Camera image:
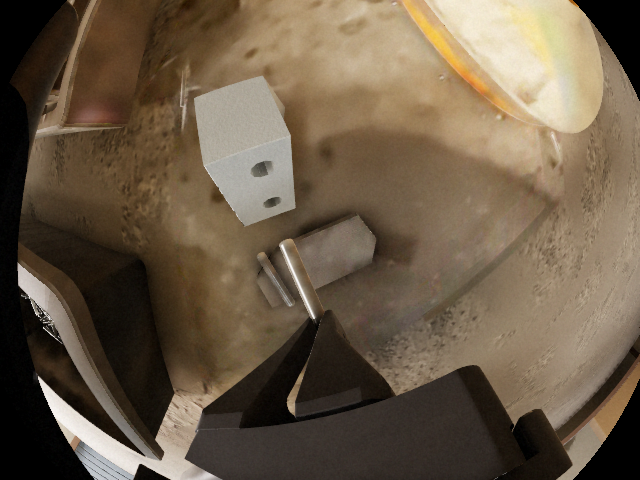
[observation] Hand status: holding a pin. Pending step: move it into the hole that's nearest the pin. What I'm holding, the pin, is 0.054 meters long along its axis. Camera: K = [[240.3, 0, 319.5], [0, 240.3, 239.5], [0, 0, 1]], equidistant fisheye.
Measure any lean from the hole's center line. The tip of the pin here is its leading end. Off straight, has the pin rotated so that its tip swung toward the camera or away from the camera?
Toward the camera
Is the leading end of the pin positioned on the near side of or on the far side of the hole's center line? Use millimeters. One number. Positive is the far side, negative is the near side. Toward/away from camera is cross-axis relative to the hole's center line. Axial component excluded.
-1.7
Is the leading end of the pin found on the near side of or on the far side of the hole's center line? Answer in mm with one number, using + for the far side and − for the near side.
-1.7
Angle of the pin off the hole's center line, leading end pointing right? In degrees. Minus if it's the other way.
-2.3
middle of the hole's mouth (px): [272, 202]
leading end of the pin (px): [285, 240]
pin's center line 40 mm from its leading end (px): [317, 315]
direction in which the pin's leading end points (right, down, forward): [-0.40, -0.91, 0.10]
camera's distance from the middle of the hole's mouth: 12.9 cm
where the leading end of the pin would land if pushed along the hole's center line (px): [270, 201]
